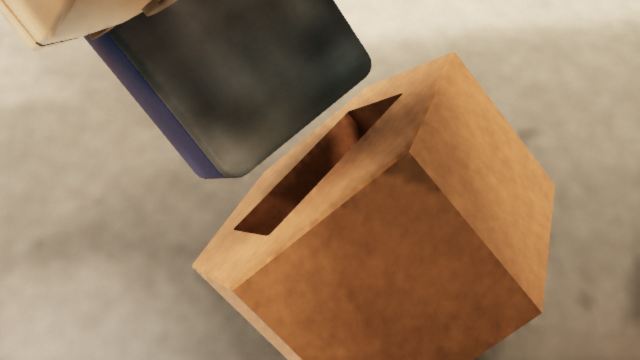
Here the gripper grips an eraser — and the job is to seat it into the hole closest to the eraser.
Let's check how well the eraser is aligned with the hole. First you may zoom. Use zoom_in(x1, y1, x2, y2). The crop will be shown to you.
zoom_in(160, 0, 510, 350)
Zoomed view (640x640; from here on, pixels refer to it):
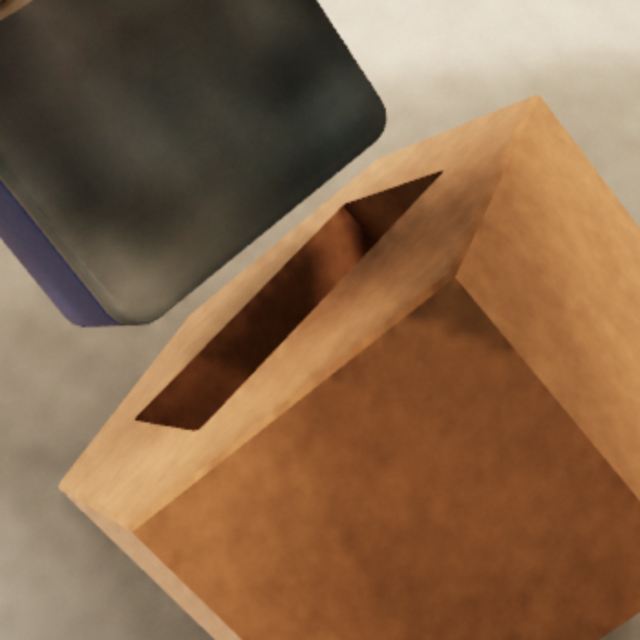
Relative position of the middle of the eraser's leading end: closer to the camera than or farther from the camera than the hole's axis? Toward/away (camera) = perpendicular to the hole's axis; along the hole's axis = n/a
farther
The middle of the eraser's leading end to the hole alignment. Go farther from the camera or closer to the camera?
closer
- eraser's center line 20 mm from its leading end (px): (154, 123)
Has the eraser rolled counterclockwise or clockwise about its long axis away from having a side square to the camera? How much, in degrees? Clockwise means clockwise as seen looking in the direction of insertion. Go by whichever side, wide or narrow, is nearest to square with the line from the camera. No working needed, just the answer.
21 deg counterclockwise
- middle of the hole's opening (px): (282, 300)
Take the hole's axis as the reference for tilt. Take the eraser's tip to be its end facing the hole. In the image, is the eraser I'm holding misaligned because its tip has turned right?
No
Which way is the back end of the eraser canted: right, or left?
It's canted right.
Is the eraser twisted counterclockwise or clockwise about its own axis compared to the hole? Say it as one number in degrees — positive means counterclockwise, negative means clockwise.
+1
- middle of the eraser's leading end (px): (233, 235)
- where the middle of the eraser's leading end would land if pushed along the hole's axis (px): (284, 291)
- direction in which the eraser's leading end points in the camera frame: [0.56, 0.79, 0.26]
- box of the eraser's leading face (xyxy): [84, 127, 396, 334]
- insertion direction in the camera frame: [0.65, 0.72, 0.25]
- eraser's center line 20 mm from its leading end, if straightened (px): (143, 132)
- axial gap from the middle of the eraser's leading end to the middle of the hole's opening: 11.7 mm
